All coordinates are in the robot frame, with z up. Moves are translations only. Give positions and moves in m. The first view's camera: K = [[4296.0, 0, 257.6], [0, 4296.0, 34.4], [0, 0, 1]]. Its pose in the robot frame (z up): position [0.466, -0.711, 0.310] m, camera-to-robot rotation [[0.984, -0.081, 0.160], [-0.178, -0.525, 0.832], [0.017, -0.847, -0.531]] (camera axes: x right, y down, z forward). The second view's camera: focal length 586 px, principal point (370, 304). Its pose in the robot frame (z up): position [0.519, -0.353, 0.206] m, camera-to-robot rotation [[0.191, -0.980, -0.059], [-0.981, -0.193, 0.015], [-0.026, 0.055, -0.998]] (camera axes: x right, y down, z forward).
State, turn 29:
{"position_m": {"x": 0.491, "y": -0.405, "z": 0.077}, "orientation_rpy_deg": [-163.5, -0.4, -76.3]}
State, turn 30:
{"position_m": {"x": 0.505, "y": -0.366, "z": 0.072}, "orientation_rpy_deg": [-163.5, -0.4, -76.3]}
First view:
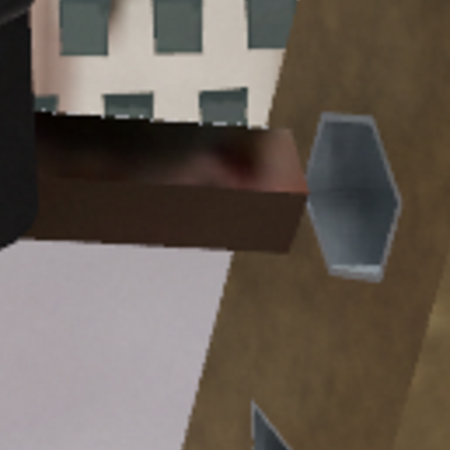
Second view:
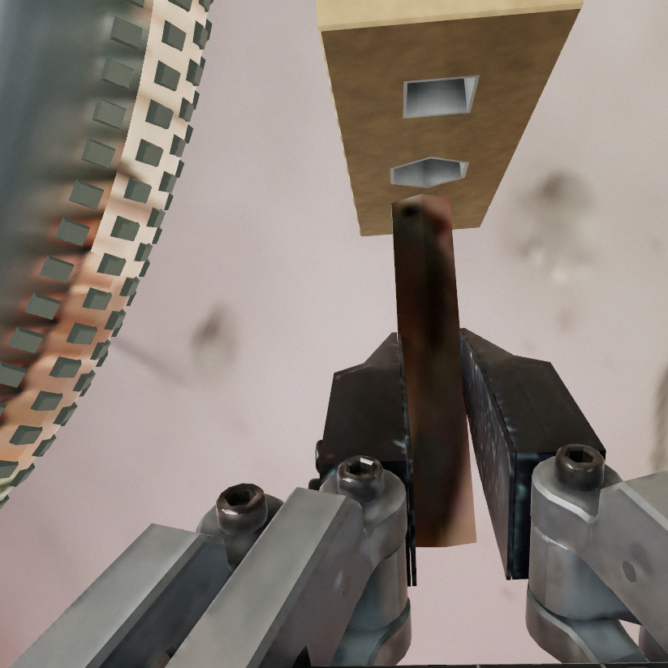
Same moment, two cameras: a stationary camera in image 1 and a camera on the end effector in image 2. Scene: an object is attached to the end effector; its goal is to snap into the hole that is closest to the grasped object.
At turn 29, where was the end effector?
{"x": 0.491, "y": -0.405, "z": 0.077}
